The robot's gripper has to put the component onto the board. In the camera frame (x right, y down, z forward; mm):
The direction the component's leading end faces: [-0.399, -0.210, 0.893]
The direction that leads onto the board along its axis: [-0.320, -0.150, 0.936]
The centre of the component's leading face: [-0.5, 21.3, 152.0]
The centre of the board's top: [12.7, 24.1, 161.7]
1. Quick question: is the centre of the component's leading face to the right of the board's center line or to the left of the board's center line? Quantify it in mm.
15 mm left

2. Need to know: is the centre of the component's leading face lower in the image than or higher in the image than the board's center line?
Higher

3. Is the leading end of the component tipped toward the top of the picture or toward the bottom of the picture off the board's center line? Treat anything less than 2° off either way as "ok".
Up

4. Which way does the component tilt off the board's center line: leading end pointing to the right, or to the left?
Left
